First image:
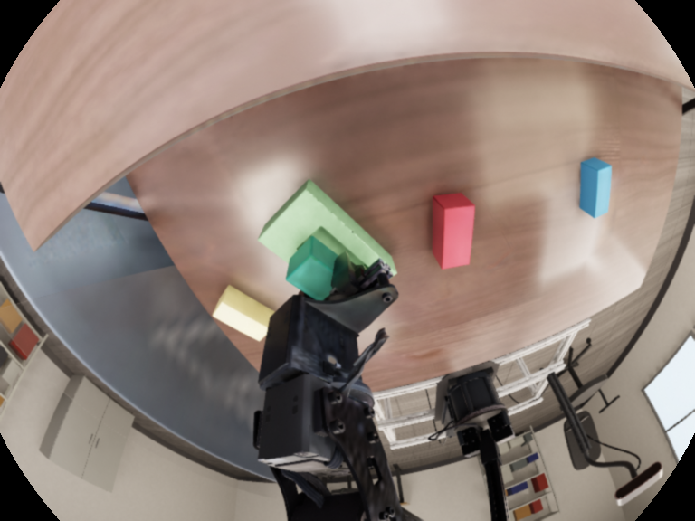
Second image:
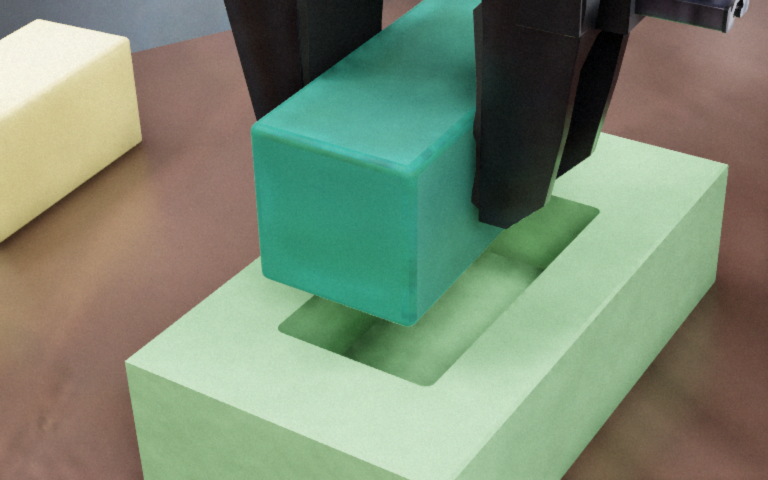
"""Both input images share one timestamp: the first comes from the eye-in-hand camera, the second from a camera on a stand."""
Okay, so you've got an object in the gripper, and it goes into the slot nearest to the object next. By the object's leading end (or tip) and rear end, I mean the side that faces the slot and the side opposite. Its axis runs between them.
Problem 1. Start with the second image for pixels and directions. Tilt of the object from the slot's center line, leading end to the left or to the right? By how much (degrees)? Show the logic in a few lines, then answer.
Leading end at [425, 216]
20 mm back along its center line: [425, 115]
If it were straight, that would be at [423, 114]
The difference has a component of 2.3 px to the right
At about 5.99 px/mm, that's 2.3 / 5.99 = 0.4 mm
Its rear end leans asin(0.4 / 20) = 1° that way, so its leading end points to the left
=> Left, 1 degree
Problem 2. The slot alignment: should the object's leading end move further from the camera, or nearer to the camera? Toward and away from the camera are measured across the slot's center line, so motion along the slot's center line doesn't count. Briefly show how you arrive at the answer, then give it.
The second image: leading end at [425, 216], slot at [447, 266]
The first image: leading end at [329, 268], slot at [335, 260]
Let g be the gap along the axis, d the offset away from the second image's camera, and s the offset to the right in the second image
s ≈ -3.9 mm
In the second image it looks 8.7 mm out along the axis: 0.83 g + 0.55 d + 0.01 s = 8.7
In the first image it looks -5.3 mm across the axis (right is positive): -0.97 d + 0.26 s = -5.3
Solving: g = 7.6 mm, d = 4.4 mm
=> Nearer
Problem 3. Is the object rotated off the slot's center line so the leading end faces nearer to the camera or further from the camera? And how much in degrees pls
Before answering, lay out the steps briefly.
If it were straight, the object would be seen about 59° from end-on
It's seen about 58° from end-on
Its rear end leans 59 - 58 = 1° nearer to the camera, so its leading end points further from the camera
=> Further, 1 degree
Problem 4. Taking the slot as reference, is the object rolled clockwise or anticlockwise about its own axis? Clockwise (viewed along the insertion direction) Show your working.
Across its leading end, its midline runs from [354, 195] to [499, 238]
Matched to the slot, that would run from [356, 193] to [497, 240]
So it's rolled about 2° anticlockwise
=> Anticlockwise
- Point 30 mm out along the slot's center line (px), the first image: [336, 282]
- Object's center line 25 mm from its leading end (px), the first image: [329, 287]
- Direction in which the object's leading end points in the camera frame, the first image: [-0.07, -0.55, 0.83]
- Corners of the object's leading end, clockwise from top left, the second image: [257, 279], [435, 124], [572, 160], [411, 332]
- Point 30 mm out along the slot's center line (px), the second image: [446, 113]
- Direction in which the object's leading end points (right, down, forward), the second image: [0.01, 0.84, 0.55]
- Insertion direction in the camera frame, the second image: [0.03, 0.84, 0.54]
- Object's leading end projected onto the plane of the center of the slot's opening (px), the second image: [425, 252]
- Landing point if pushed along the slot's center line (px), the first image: [329, 262]
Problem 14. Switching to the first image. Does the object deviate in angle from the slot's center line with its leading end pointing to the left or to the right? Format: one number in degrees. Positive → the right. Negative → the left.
-1
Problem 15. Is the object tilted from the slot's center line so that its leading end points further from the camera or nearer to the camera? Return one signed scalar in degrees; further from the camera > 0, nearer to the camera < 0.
1
